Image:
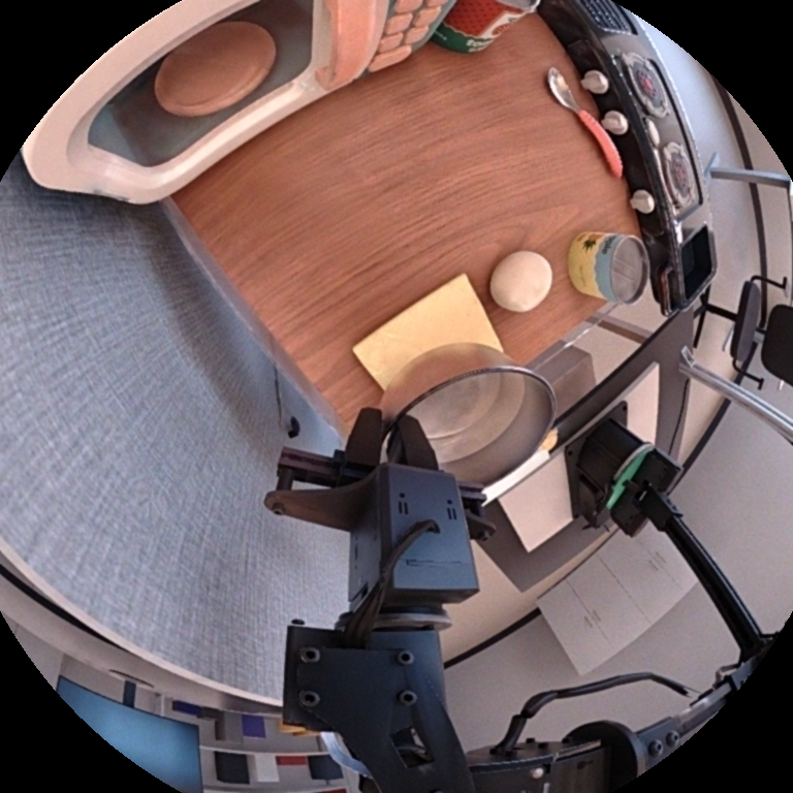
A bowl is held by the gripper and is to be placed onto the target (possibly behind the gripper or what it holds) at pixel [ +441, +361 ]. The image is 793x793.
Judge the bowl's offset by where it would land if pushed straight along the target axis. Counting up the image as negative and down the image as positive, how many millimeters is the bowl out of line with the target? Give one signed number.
+10 mm
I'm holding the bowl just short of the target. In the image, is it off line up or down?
down
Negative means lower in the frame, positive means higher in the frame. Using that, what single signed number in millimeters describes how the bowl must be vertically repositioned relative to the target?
+10 mm
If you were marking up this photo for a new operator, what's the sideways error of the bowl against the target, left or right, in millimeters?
Left, 13 mm
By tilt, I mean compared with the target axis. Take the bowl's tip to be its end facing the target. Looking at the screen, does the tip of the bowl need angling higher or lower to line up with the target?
Lower
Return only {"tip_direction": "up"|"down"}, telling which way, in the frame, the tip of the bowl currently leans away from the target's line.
{"tip_direction": "up"}
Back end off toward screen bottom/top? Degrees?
Toward screen bottom, 14°
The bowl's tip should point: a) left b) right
a
